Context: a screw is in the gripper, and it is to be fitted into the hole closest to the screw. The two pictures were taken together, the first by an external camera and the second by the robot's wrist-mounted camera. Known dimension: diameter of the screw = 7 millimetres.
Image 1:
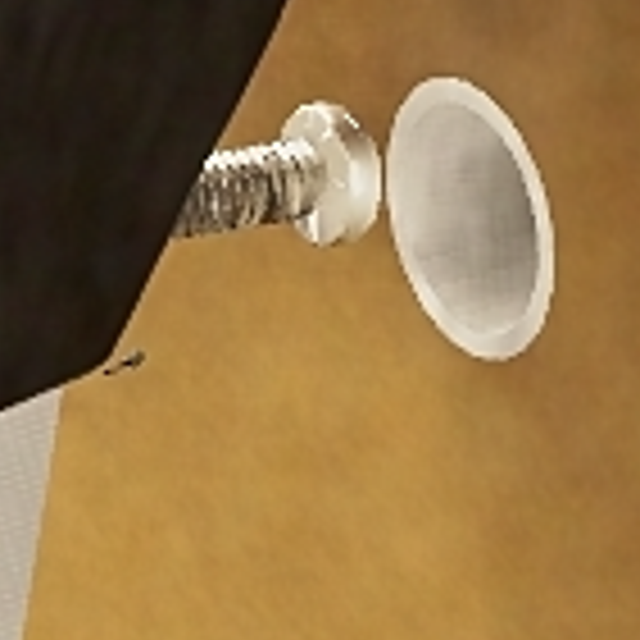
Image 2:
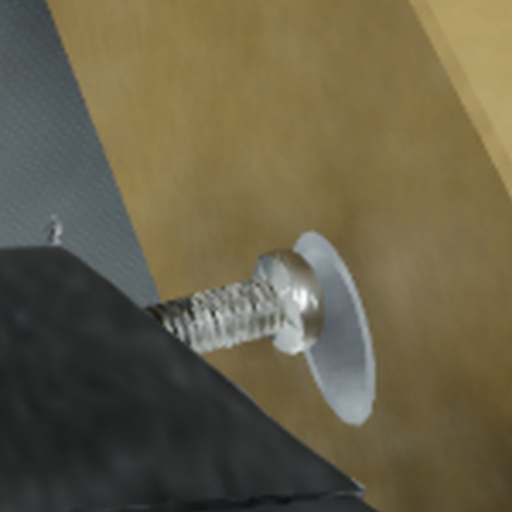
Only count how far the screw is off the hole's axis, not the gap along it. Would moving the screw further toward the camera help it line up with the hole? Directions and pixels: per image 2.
No
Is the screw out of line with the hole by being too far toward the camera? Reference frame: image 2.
Yes
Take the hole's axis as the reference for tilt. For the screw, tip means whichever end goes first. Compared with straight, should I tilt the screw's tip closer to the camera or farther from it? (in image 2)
Closer to the camera.
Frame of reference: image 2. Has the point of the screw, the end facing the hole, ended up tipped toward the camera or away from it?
Away from it
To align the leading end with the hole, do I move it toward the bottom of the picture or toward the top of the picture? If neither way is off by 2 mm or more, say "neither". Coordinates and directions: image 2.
Down
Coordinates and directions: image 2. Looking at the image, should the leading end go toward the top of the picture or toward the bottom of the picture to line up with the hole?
Down
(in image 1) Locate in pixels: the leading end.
(359, 169)
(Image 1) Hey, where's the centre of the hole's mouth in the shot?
(468, 218)
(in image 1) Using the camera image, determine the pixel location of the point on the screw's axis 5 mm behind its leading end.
(272, 183)
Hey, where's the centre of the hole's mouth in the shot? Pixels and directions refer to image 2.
(330, 328)
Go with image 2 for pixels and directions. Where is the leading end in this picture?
(311, 294)
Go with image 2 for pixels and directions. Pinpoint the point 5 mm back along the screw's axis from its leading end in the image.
(244, 311)
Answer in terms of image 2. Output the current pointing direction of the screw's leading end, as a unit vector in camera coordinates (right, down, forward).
[0.92, -0.24, 0.30]
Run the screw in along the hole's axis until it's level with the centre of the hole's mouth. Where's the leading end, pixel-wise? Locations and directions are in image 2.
(346, 285)
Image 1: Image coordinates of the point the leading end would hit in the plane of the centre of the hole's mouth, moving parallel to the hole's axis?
(402, 158)
